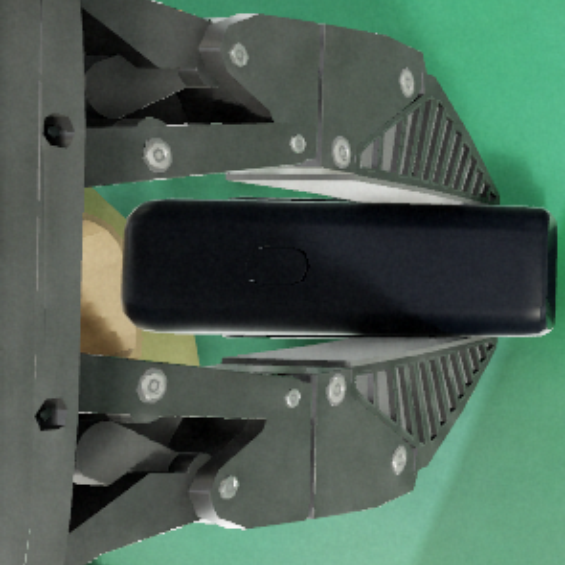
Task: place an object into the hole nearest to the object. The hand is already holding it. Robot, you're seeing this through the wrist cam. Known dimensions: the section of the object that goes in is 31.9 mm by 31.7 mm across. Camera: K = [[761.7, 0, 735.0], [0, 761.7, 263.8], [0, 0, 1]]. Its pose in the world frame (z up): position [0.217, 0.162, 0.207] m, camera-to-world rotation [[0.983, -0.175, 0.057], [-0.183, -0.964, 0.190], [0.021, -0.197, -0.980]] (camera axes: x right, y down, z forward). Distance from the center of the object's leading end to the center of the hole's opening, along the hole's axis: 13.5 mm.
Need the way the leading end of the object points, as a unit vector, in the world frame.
[-0.98, 0.19, 0.04]
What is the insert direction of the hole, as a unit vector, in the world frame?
[-0.99, -0.12, 0.00]
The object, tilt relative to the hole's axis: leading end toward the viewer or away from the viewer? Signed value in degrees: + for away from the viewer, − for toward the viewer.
5
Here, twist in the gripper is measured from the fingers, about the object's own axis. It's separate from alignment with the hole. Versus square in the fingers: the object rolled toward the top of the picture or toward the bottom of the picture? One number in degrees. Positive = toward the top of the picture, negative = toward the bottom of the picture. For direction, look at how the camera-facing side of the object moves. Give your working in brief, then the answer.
Across its leading end, its midline runs from [155, 324] to [162, 210]
Square in the fingers, that would run from [157, 324] to [160, 209]
So it's rolled about 3° toward the top of the picture
Answer: 3
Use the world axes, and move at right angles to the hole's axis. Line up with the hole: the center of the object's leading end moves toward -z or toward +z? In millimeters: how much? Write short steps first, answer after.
Move toward the bottom of the picture ≈ -2.0 mm, along [0.11, -0.92, -0.38]
Move away from the viewer ≈ -9.5 mm, along [-0.05, 0.38, -0.92]
z: -2.0 × -0.38 + -9.5 × -0.92 = 9.5 mm
Answer: 9.5 mm +z
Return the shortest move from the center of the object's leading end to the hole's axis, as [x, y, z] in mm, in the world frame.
[0.2, -1.8, 9.6]
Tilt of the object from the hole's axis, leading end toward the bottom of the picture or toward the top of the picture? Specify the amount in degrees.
17° up
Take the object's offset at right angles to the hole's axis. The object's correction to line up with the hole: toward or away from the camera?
Toward
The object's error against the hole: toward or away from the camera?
Away
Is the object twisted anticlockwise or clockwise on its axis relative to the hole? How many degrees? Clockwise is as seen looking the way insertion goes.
9° anticlockwise
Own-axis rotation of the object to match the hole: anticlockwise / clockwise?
Clockwise
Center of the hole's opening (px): [71, 283]
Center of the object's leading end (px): [158, 266]
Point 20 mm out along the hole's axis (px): [158, 258]
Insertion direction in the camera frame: [-0.95, 0.29, -0.08]
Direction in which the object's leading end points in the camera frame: [-1.00, -0.02, -0.06]
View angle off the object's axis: 56°
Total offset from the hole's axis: 9.7 mm
